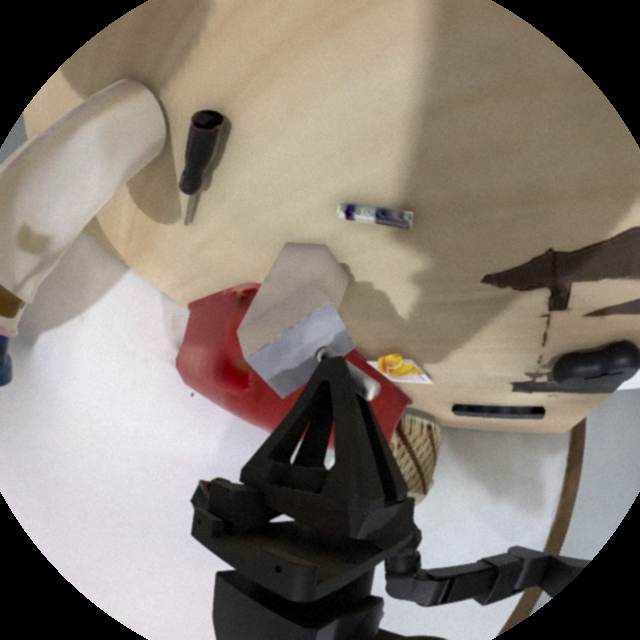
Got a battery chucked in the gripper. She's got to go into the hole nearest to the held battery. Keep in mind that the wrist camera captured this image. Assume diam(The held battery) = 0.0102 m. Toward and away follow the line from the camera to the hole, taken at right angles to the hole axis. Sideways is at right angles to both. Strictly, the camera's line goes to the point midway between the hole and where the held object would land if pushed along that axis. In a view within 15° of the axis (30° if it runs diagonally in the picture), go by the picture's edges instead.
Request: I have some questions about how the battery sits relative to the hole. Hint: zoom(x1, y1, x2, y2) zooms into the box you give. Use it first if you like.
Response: zoom(280, 320, 380, 420)
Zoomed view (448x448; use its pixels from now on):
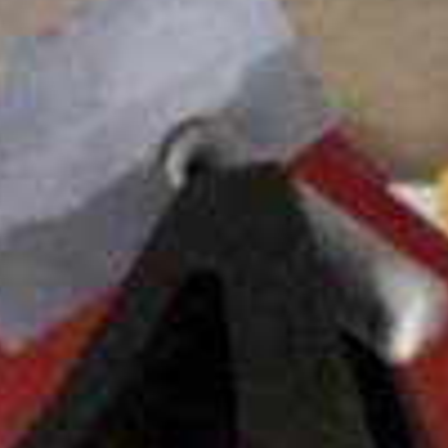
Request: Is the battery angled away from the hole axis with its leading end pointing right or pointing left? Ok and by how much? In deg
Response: left, 10 degrees
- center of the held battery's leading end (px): (193, 151)
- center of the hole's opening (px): (192, 153)
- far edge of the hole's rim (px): (212, 177)
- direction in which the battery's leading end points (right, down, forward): [-0.55, -0.34, 0.76]
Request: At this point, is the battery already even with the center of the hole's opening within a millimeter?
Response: yes
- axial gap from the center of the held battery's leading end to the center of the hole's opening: 0.4 mm
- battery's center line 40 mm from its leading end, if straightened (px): (346, 339)
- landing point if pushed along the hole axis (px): (192, 150)
